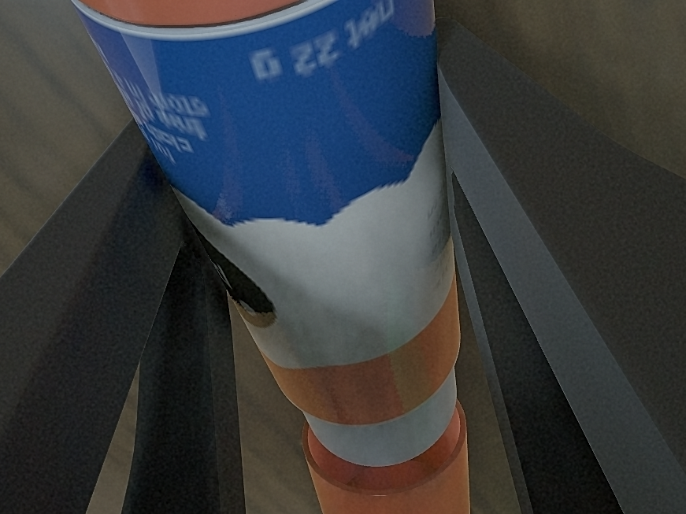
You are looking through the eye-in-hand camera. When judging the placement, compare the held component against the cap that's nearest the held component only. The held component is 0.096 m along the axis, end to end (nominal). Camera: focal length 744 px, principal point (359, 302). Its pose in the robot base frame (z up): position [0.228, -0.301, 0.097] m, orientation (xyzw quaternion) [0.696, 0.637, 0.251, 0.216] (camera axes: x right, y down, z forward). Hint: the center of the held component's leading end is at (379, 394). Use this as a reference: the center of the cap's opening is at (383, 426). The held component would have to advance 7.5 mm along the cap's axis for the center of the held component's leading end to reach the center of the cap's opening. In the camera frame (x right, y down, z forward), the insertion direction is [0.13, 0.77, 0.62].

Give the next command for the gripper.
Swing the held component's back end 3 deg to the right and 17 deg away from the viewer, pivoting on its leading end. Then guide it straight in.
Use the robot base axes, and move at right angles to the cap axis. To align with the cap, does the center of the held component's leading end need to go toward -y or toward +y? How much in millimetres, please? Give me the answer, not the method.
0.4 mm -y
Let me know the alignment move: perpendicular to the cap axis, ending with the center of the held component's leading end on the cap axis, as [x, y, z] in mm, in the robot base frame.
[0.0, -0.4, 0.2]
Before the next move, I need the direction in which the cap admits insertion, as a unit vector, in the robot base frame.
[1.00, 0.07, 0.00]
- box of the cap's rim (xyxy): [307, 372, 460, 490]
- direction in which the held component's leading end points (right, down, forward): [0.15, 0.54, 0.83]
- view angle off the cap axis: 42 deg
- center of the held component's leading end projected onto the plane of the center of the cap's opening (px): (385, 425)
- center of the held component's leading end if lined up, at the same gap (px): (377, 395)
